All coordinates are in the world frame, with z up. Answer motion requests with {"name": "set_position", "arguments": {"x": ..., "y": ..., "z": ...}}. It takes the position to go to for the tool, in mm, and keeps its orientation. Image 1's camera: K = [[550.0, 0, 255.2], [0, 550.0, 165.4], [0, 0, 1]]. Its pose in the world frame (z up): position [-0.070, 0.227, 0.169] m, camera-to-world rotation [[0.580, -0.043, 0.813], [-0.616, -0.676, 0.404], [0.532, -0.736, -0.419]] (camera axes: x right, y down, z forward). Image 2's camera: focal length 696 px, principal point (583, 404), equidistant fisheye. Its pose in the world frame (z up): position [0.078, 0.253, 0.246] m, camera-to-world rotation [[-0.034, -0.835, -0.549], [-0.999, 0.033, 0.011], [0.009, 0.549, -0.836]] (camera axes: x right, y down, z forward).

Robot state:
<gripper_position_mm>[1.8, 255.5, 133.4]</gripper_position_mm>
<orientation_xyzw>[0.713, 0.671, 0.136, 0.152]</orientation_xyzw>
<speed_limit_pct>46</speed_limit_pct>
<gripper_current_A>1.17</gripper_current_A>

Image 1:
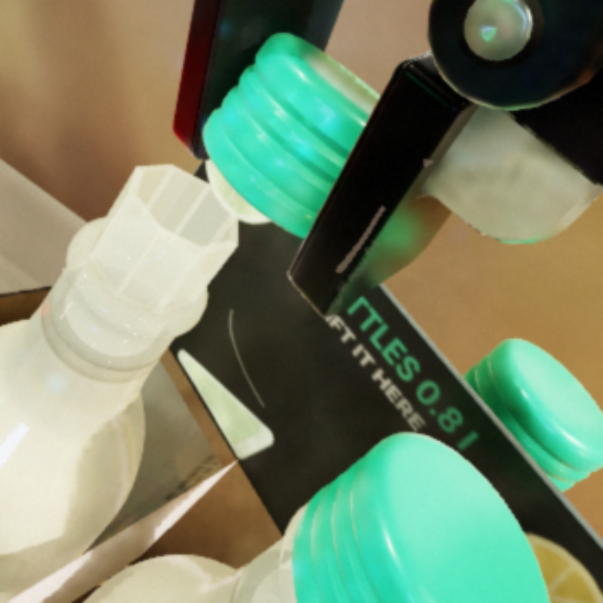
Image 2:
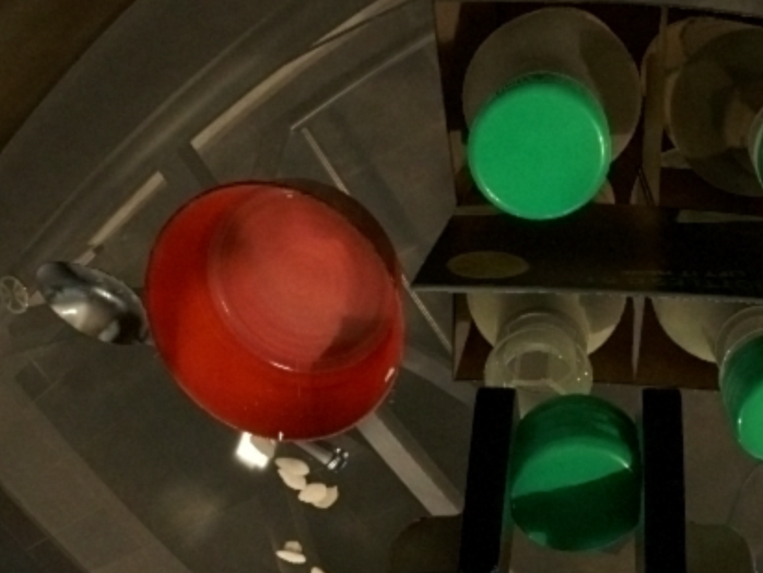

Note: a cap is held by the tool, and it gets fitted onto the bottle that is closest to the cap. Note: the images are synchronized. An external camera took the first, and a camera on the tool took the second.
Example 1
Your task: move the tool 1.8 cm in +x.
{"name": "set_position", "arguments": {"x": 19.8, "y": 255.5, "z": 133.4}}
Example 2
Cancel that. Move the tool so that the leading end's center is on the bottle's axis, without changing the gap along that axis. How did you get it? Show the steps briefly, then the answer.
Now at [1.8, 255.5, 133.4]
Move by [-1.3, 9.0, 0.0]
x: 1.8 - 1.3 = 0.5
y: 255.5 + 9.0 = 264.5
z: 133.4 + 0.0 = 133.4
=> {"name": "set_position", "arguments": {"x": 0.5, "y": 264.5, "z": 133.4}}
